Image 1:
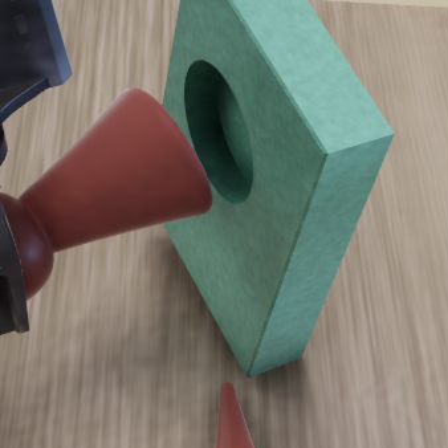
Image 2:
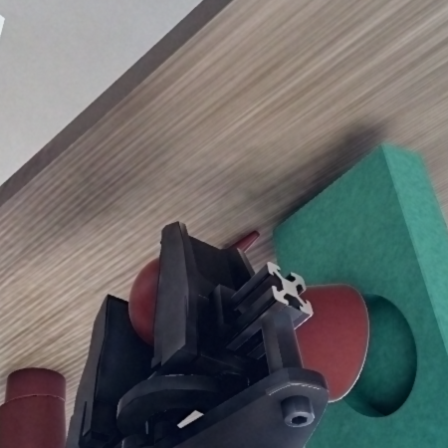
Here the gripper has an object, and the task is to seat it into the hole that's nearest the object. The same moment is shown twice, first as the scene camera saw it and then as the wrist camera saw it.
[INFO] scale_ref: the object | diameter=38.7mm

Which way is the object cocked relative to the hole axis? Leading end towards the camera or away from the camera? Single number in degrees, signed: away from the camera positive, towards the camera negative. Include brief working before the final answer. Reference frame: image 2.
If it were straight, the object would be seen about 49° from end-on
It's seen about 63° from end-on
Its back end leans 63 - 49 = 14° away from the camera, so its leading end points towards the camera
Final answer: -14
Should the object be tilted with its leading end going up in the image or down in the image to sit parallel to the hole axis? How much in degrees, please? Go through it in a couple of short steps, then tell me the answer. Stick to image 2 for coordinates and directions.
Leading end at [339, 342]
50 mm back along its center line: [195, 303]
If it were straight, that would be at [204, 328]
The difference has a component of 26.2 px up in the image
At about 3.31 px/mm, that's 26.2 / 3.31 = 7.9 mm
Its back end leans asin(7.9 / 50) = 9° that way, so its leading end points down in the image
Final answer: 9 deg up
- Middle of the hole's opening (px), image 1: [217, 133]
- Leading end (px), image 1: [173, 147]
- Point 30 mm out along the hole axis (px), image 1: [113, 162]
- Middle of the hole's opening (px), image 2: [367, 353]
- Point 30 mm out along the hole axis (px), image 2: [294, 346]
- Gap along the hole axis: 12.2 mm
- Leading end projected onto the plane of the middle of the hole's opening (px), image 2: [367, 345]
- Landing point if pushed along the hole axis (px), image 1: [214, 136]
